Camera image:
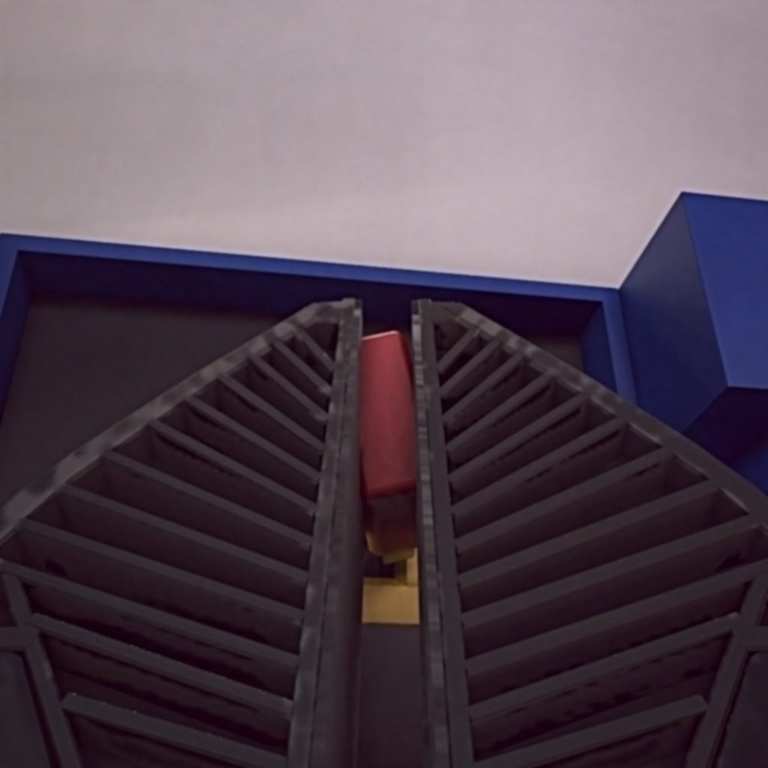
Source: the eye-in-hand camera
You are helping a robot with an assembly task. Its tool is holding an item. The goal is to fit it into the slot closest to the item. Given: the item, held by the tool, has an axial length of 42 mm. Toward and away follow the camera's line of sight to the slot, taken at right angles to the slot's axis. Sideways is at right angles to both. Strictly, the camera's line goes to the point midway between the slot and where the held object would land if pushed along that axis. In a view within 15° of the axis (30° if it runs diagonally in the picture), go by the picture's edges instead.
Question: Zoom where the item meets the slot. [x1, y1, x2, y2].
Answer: [250, 380, 560, 690]
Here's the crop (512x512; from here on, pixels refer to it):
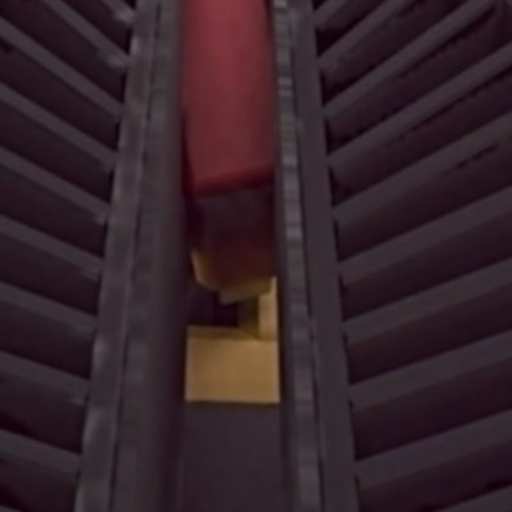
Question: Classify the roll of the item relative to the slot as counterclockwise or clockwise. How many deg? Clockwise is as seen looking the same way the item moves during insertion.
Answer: 13° counterclockwise
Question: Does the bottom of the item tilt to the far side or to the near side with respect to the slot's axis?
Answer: Far side
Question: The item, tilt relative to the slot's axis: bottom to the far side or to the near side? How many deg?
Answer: 11° to the far side
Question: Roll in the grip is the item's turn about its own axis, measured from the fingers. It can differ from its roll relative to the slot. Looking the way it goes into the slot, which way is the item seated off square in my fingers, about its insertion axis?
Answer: Counterclockwise
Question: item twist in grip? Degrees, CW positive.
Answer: -12°
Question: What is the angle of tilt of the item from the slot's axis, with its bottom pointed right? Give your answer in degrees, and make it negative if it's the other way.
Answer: 6
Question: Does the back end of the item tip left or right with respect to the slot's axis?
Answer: Left
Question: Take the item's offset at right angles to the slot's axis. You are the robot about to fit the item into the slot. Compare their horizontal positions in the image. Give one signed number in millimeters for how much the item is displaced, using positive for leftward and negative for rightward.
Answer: -1.4 mm
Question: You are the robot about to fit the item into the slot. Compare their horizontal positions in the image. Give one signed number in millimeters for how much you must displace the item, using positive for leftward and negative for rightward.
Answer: +1.4 mm
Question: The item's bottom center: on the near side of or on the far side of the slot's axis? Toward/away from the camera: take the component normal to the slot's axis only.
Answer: Far side
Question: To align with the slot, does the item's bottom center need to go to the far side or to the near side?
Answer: Near side
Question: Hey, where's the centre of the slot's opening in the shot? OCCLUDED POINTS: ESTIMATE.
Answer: [206, 246]
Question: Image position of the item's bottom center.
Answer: [231, 231]
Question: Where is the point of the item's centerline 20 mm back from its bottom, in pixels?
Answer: [227, 162]
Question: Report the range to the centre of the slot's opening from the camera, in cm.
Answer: 12.2 cm
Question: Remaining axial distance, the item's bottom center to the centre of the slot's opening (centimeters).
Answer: 0.27 cm
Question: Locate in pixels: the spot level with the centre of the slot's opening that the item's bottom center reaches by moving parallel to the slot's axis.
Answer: [226, 243]
